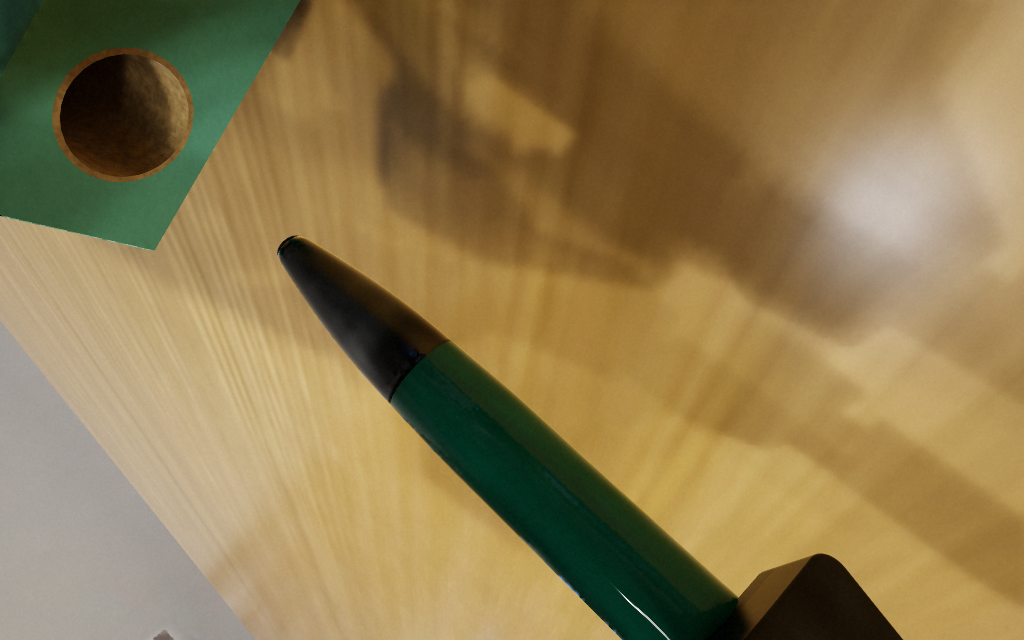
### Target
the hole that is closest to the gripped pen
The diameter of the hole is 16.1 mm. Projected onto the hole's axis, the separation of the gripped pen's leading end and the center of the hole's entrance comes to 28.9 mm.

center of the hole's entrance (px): (130, 119)
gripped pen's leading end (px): (287, 244)
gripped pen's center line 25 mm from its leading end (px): (439, 389)
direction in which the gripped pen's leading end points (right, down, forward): [-0.74, -0.65, 0.19]
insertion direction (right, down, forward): [-0.84, -0.52, 0.18]
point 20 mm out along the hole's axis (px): (247, 193)
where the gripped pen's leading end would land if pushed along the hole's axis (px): (113, 131)
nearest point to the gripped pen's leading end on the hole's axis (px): (303, 229)
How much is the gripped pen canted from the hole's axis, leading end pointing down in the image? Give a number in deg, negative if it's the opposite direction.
-9
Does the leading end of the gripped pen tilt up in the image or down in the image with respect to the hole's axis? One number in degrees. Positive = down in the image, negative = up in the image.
-9
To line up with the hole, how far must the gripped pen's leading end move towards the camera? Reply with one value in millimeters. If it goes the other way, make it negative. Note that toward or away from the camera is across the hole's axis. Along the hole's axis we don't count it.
-1
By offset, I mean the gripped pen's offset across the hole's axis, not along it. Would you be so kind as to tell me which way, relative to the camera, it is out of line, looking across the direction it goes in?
Toward the camera
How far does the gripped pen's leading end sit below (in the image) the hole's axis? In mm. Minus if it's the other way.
2
